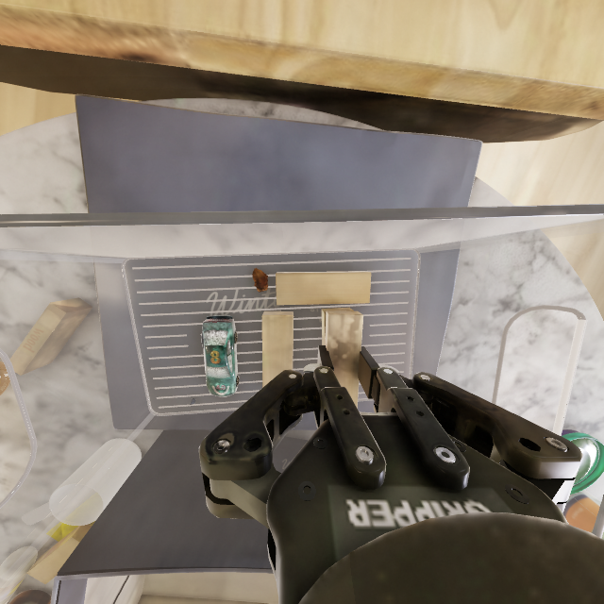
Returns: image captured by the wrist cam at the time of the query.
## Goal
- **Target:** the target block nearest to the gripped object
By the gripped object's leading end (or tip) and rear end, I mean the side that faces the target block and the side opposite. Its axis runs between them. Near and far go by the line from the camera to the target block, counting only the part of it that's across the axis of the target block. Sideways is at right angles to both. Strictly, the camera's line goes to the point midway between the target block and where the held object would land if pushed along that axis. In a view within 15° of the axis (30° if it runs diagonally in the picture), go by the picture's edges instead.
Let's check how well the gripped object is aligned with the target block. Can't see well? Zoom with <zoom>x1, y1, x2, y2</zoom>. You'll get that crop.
<zoom>240, 250, 420, 430</zoom>
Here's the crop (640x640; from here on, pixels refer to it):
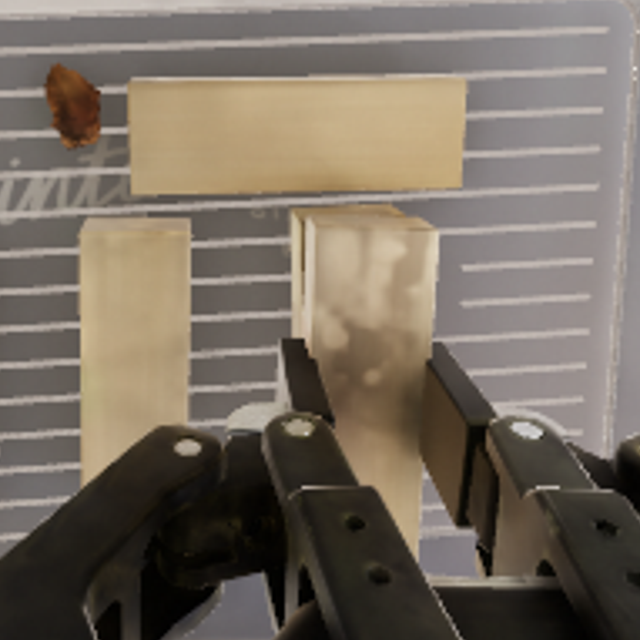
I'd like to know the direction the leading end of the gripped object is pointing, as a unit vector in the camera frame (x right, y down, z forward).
[-0.02, -0.13, 0.99]
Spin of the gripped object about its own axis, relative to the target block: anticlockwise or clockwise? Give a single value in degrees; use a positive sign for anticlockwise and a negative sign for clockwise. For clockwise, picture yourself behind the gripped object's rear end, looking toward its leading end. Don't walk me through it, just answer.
-3.5
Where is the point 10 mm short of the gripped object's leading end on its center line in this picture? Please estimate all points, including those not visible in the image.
[364, 395]
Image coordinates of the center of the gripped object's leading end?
[354, 377]
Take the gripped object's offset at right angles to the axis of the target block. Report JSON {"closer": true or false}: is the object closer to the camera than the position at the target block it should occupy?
{"closer": true}
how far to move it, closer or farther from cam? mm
farther, 2.5 mm
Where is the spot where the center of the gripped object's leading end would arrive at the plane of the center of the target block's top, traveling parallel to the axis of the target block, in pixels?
[348, 365]
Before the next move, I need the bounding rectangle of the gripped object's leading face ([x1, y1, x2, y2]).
[293, 214, 419, 530]
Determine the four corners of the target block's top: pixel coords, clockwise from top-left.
[298, 220], [410, 215], [406, 512], [302, 520]
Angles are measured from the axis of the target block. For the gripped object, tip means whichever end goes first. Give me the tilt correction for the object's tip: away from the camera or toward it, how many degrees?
Toward the camera, 3.8°
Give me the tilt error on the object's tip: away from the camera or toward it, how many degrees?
Away from the camera, 3.8°
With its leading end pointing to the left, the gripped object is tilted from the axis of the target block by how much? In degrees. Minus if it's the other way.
-0.7
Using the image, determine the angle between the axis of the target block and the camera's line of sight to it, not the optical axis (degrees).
28.4 deg
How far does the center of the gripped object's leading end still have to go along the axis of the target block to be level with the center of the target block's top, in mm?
6.4 mm
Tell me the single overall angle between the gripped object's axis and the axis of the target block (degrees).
3.9 deg
